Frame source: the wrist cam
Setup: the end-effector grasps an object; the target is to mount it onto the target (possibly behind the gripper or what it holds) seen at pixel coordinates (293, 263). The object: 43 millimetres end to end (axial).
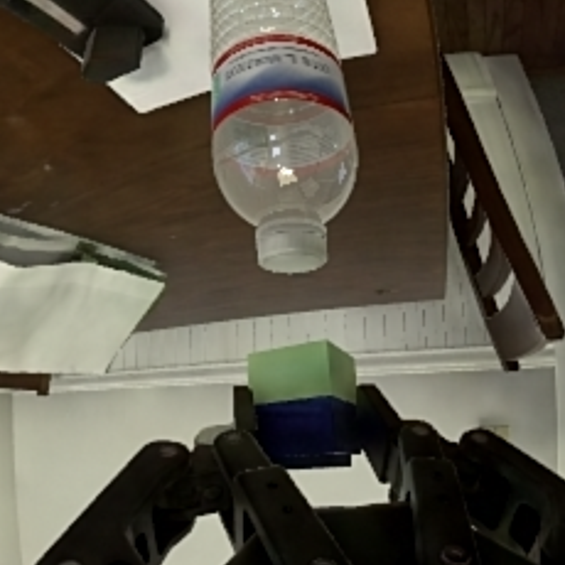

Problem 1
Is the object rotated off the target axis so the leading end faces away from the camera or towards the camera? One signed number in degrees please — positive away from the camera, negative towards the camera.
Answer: 7
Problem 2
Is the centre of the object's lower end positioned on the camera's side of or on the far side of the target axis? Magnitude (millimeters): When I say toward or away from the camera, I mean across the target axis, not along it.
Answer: Unclear from this view: probably between 9.0 mm to the camera's side and 4.0 mm to the far side. I'd look again from closer, or from another side.
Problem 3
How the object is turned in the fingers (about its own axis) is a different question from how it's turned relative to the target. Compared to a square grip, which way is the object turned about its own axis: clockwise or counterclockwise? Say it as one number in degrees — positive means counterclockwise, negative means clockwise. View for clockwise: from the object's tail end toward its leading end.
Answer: 33
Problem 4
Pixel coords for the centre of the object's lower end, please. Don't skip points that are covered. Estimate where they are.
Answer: (303, 355)
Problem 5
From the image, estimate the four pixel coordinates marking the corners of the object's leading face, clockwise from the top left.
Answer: (246, 353), (326, 338), (354, 357), (284, 369)
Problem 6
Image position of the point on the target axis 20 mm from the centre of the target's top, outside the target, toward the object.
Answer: (295, 311)
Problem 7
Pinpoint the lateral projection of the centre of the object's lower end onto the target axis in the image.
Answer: (297, 356)
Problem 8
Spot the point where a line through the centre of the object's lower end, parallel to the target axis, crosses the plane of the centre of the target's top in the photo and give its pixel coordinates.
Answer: (298, 263)
